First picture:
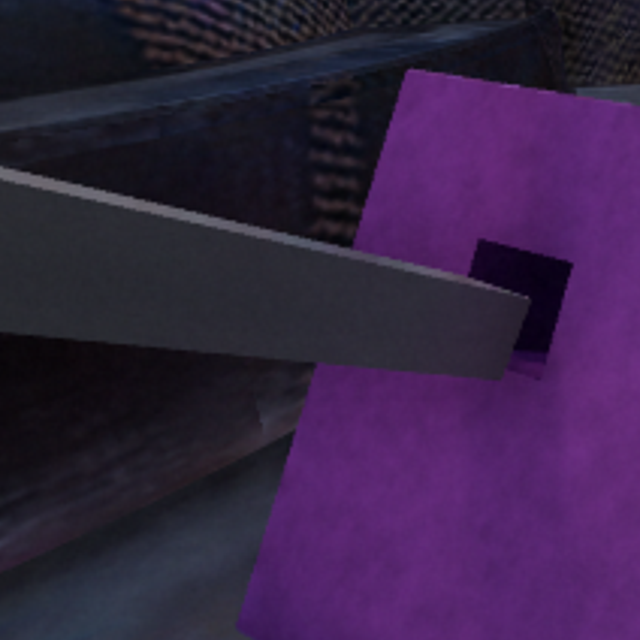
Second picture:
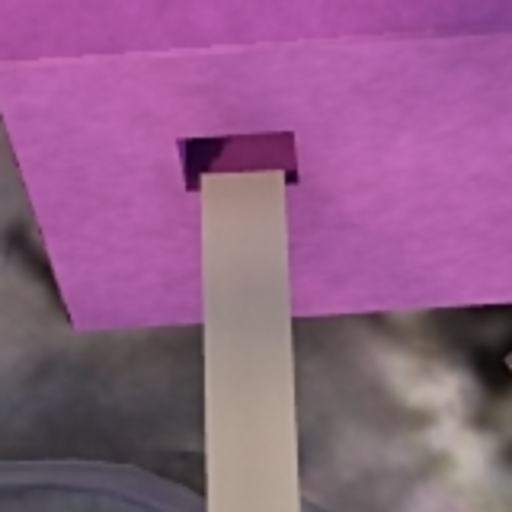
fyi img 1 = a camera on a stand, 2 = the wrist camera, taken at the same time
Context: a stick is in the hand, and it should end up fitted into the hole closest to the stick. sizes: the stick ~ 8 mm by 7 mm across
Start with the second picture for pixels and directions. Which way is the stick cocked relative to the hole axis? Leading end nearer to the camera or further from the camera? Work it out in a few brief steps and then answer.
If it were straight, the stick would be seen about 61° from end-on
It's seen about 56° from end-on
Its tail end leans 61 - 56 = 5° nearer to the camera, so its leading end points further from the camera
Answer: further

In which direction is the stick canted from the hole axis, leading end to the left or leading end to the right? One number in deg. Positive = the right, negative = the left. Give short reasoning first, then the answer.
Leading end at [243, 192]
20 mm back along its center line: [249, 371]
If it were straight, that would be at [251, 380]
The difference has a component of 1.6 px to the left
At about 10.8 px/mm, that's 1.6 / 10.8 = 0.1 mm
Its tail end leans asin(0.1 / 20) = 0° that way
Answer: 0

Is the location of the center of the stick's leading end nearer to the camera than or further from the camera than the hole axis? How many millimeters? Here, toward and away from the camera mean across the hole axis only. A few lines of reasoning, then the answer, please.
The second picture: leading end at [243, 192], hole at [238, 161]
The first picture: leading end at [482, 326], hole at [508, 306]
Let g be the gap along the axis, d the offset away from the second picture's camera, and s the offset to the right in the second picture
s ≈ 0.4 mm
In the second picture it looks 3.0 mm out along the axis: 0.86 g + 0.5 d = 3.0
In the first picture it looks 1.9 mm across the axis (down is positive): 0.98 d + 0.21 s = 1.9
Solving: g = 2.4 mm, d = 1.9 mm
Answer: 1.9 mm further

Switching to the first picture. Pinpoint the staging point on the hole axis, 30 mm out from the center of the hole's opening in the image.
[82, 267]

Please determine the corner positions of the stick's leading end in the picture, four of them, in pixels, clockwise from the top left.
[464, 276], [532, 298], [501, 380], [434, 354]

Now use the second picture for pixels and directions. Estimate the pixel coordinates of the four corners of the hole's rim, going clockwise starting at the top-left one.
[176, 139], [293, 130], [299, 183], [186, 191]

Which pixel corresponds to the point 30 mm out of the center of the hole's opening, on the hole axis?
[250, 448]

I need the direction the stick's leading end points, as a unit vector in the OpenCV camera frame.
[-0.02, -0.84, 0.54]

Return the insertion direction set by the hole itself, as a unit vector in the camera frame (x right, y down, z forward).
[-0.03, -0.88, 0.47]

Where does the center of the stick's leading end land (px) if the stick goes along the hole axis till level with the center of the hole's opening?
[243, 171]

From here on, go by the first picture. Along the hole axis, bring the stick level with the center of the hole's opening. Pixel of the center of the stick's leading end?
[504, 328]
